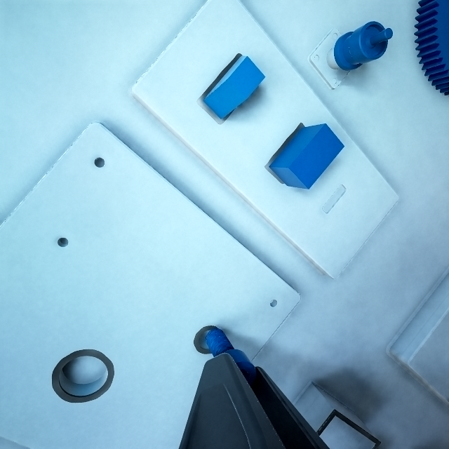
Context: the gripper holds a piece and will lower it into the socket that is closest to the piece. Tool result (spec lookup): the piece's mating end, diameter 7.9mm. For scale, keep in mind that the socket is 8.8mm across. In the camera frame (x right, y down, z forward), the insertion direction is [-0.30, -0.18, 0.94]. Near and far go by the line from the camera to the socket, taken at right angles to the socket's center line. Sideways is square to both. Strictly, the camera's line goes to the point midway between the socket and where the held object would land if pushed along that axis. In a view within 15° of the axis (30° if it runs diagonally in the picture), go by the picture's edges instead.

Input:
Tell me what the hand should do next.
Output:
Shift the piece 2.7 mm to the left and 3.0 mm away from the viewer. Then push it straight in.

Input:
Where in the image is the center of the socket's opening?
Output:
[208, 340]

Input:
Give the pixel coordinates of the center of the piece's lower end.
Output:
[214, 336]

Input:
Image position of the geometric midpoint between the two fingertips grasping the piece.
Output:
[232, 363]

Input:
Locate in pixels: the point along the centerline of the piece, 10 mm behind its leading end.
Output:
[222, 350]

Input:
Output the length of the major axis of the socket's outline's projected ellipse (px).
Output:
22

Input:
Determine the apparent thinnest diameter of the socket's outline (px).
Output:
18

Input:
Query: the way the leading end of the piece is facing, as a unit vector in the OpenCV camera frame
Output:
[-0.32, -0.17, 0.93]

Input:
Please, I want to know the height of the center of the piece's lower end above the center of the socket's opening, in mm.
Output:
4.8

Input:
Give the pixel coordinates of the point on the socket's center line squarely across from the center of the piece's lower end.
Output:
[211, 346]

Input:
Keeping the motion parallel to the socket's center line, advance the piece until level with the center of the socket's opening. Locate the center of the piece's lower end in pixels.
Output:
[211, 331]

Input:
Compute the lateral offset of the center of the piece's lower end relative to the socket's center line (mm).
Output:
4.1
